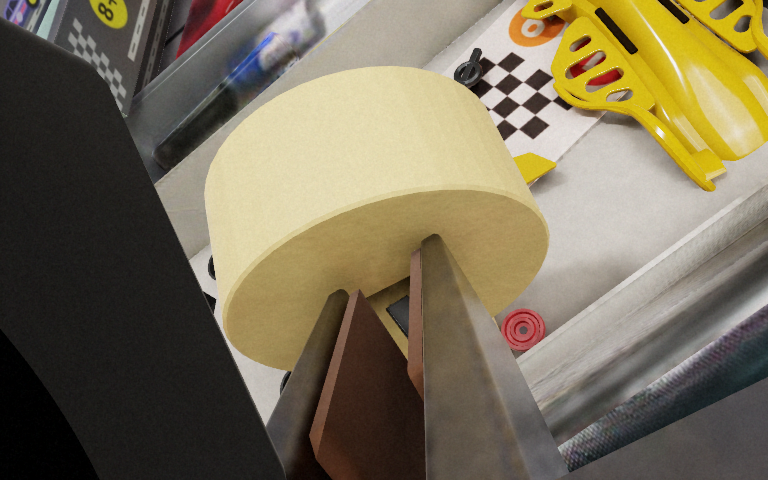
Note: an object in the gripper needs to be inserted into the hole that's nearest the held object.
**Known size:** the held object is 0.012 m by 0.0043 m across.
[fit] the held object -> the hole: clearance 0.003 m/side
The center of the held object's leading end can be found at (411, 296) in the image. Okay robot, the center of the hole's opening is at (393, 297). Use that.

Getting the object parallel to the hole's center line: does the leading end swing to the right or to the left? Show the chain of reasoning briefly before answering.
Leading end at (411, 296)
10 mm back along its center line: (432, 340)
If it were straight, that would be at (426, 340)
The difference has a component of 5.8 px to the right
At about 5.2 px/mm, that's 5.8 / 5.2 = 1.1 mm
Its rear end leans asin(1.1 / 10) = 6° that way, so its leading end points to the left
=> right
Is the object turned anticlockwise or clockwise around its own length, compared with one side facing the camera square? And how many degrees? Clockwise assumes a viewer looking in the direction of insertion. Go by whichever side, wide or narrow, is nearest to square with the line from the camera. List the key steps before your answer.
Across its leading end, its midline runs from (383, 307) to (438, 285)
Square to the camera, that would run from (384, 309) to (438, 283)
So it's rolled about 11° clockwise
=> 11 degrees clockwise
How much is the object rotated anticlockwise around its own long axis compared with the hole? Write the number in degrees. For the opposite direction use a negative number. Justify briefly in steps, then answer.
Across its leading end, its midline runs from (383, 307) to (438, 285)
Matched to the hole, that would run from (386, 310) to (436, 281)
So it's rolled about 25° clockwise
=> -25
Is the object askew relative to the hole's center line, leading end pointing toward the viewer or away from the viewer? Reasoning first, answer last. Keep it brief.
Leading end at (411, 296)
10 mm back along its center line: (432, 340)
If it were straight, that would be at (426, 340)
The difference has a component of 3.0 px away from the viewer
At about 2.06 px/mm, that's 3.0 / 2.06 = 1.5 mm
Its rear end leans asin(1.5 / 10) = 9° that way, so its leading end points toward the viewer
=> toward
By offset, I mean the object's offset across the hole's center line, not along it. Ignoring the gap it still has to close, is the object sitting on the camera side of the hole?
Yes
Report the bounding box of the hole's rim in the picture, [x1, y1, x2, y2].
[347, 271, 433, 319]
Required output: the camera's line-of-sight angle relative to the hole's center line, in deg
62
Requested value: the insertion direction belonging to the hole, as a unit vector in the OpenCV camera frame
[-0.27, -0.80, 0.54]
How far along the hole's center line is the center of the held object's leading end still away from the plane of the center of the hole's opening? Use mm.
3.1 mm
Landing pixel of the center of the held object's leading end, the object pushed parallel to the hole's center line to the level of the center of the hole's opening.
(406, 283)
